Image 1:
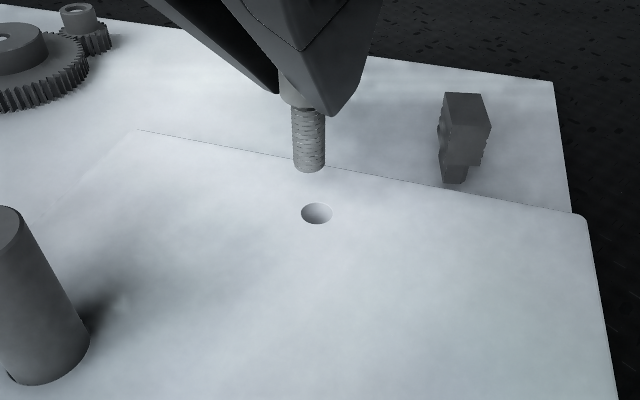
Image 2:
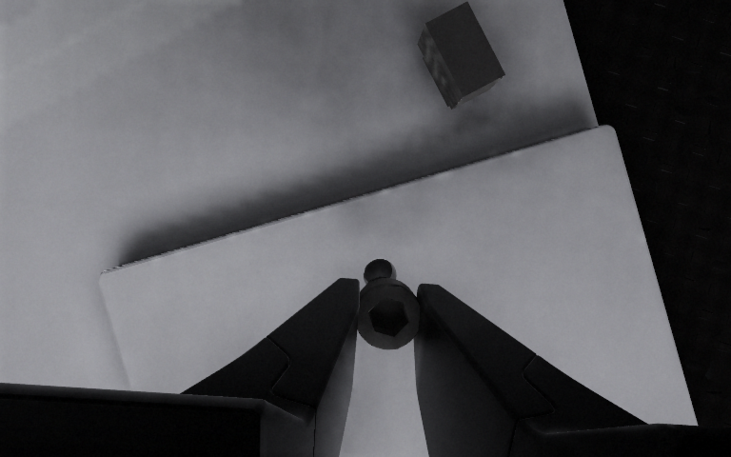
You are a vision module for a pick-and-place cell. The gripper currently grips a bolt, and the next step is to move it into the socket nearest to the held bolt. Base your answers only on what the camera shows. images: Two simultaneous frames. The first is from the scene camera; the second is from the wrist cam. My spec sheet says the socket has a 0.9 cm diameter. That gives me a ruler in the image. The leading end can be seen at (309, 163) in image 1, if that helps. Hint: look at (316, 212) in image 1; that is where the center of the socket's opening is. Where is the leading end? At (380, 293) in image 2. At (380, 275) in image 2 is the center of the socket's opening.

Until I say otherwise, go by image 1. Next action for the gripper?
Move the bolt 2 mm to the right and 1 mm away from the viewer. Then push it straight in.
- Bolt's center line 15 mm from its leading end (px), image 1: (308, 113)
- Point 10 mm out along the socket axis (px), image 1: (317, 186)
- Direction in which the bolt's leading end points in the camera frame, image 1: [0.00, 0.73, 0.68]
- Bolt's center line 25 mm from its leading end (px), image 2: (387, 313)
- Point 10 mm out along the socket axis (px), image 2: (382, 278)
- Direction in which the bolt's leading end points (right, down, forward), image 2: [-0.03, -0.04, 1.00]
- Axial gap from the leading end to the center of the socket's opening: 19 mm
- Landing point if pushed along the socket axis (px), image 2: (376, 283)
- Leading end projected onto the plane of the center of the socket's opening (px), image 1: (309, 216)
